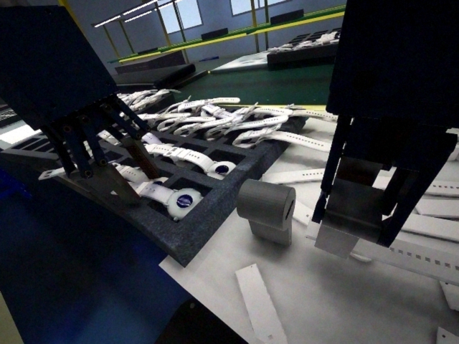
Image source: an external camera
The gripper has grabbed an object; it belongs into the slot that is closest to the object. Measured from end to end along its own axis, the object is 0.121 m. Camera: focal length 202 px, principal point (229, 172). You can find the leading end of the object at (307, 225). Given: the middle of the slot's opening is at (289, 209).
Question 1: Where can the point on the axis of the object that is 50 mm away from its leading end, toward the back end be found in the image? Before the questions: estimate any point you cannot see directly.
(382, 247)
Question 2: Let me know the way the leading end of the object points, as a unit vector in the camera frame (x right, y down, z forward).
[-0.84, -0.17, 0.52]
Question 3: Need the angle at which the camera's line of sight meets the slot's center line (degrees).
77 degrees
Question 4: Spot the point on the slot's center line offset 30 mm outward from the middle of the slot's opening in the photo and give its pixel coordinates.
(328, 218)
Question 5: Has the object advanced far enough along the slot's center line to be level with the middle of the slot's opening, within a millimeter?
No
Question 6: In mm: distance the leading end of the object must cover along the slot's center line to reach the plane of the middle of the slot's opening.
15.8 mm
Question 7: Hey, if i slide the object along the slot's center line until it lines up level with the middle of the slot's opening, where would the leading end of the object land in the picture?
(288, 220)
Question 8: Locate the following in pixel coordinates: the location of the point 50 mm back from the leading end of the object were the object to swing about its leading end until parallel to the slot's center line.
(382, 247)
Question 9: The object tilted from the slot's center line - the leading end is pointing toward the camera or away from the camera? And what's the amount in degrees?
Away, 1 degree
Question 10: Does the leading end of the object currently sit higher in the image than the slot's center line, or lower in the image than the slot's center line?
Lower
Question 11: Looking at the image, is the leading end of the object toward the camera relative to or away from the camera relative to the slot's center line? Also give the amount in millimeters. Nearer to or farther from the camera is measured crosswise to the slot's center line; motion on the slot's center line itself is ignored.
Hard to tell from this view: probably between 1.0 mm toward and 15.0 mm away. I'd look again from closer, or from another side.
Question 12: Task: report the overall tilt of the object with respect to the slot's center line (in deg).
1 degree
